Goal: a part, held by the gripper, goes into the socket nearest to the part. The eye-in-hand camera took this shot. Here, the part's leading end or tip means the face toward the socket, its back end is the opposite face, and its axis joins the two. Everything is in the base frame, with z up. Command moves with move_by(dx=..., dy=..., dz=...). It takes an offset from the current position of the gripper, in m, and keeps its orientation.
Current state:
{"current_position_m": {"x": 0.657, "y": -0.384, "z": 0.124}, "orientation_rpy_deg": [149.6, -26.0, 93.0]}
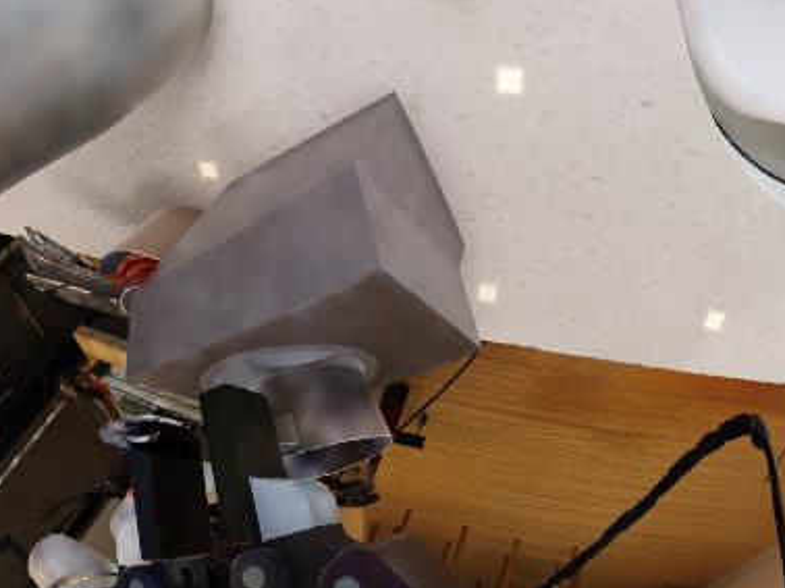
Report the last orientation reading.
[149.6, -26.0, 93.0]
